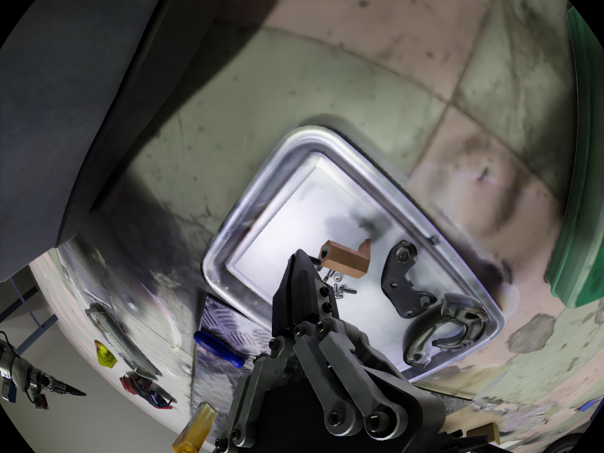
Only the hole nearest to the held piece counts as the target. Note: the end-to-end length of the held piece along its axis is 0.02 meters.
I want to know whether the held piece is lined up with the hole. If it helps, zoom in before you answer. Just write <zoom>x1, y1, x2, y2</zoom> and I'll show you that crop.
<zoom>260, 210, 360, 310</zoom>
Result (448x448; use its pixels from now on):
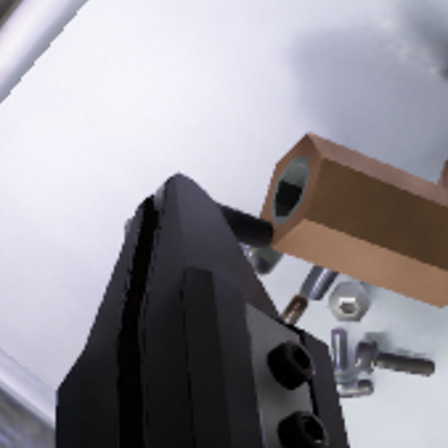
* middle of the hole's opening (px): [289, 189]
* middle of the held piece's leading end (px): [265, 236]
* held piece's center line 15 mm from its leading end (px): [187, 207]
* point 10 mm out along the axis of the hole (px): [234, 168]
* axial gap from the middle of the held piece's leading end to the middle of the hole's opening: 0.32 cm
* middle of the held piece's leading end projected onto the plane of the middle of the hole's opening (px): [283, 242]
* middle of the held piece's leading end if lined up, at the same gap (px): [272, 182]
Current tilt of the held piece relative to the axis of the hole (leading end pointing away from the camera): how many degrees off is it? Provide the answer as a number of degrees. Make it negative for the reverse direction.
+13
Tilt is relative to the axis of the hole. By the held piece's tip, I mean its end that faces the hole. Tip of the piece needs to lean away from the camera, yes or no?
No
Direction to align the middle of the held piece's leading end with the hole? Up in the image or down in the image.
up
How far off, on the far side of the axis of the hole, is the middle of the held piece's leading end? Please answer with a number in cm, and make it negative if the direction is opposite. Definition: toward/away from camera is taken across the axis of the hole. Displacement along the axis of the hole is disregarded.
-0.50
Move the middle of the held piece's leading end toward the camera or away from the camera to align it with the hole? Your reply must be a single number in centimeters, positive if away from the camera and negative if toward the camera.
+0.50
